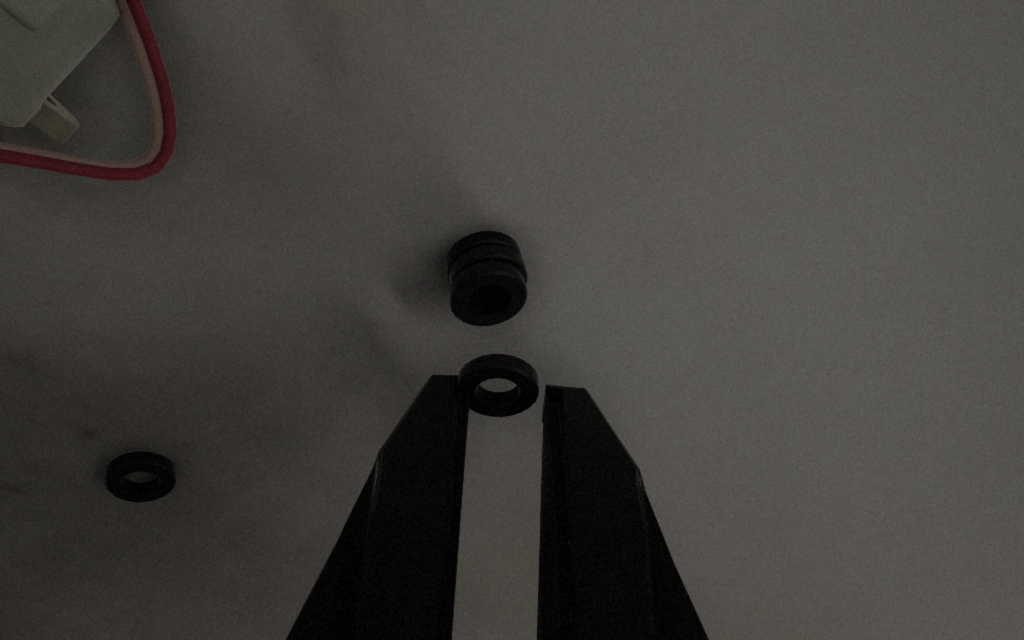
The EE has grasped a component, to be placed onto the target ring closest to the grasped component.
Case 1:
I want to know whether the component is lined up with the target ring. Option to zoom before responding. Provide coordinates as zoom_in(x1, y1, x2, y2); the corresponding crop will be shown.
zoom_in(400, 230, 610, 440)
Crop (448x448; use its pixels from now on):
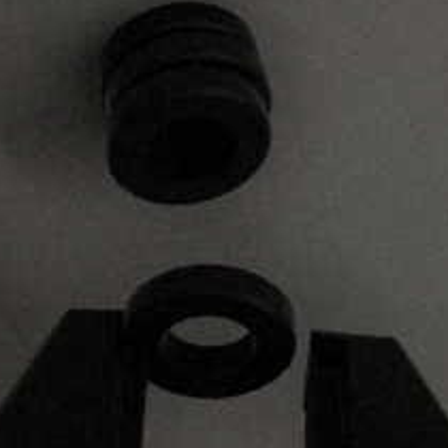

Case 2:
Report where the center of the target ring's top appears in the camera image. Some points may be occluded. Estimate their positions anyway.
(190, 150)

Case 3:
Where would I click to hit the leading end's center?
(209, 317)

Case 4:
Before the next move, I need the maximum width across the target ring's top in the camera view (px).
167 px

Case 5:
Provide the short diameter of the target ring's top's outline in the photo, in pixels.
114 px

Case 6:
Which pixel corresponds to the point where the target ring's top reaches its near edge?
(177, 92)

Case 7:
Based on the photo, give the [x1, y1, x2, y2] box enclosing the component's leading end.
[123, 261, 295, 371]

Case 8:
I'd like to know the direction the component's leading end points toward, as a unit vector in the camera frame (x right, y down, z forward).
[0.01, -0.74, 0.68]

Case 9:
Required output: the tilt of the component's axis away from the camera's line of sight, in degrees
50 degrees

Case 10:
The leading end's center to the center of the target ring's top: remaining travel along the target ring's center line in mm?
9.6 mm

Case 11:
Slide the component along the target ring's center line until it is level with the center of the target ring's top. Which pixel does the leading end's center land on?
(180, 191)

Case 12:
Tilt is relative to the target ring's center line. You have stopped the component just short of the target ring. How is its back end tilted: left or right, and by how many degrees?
Left, 11°

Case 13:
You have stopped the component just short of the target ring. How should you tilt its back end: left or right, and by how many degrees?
Right, 11°

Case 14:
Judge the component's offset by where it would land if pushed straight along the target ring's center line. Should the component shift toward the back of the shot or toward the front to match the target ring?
Toward the front

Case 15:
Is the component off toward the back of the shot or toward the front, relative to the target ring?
Toward the back

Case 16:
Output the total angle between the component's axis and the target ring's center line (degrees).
11 degrees
